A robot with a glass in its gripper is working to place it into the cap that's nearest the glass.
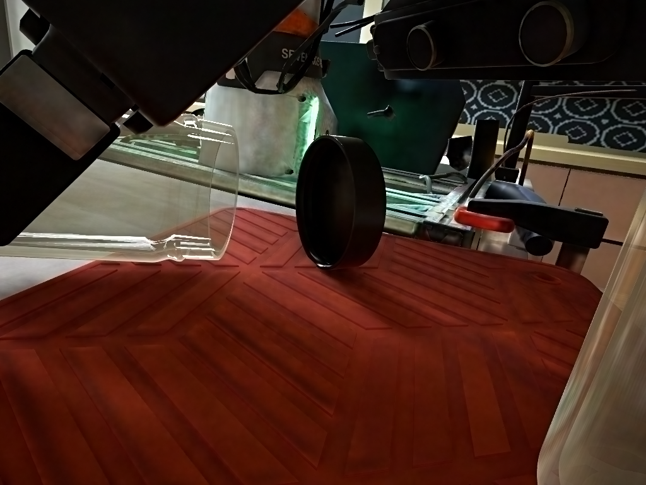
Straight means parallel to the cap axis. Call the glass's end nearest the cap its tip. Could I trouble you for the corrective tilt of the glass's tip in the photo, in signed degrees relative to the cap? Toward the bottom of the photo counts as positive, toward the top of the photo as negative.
-7°
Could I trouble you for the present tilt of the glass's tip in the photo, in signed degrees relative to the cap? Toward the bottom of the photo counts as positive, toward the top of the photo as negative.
+7°
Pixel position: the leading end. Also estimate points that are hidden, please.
[221, 193]
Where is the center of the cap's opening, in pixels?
[321, 203]
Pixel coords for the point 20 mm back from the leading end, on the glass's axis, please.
[156, 185]
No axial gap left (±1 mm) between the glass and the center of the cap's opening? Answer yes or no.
No
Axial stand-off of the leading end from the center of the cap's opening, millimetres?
37 mm
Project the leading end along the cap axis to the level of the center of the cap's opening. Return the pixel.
[321, 194]
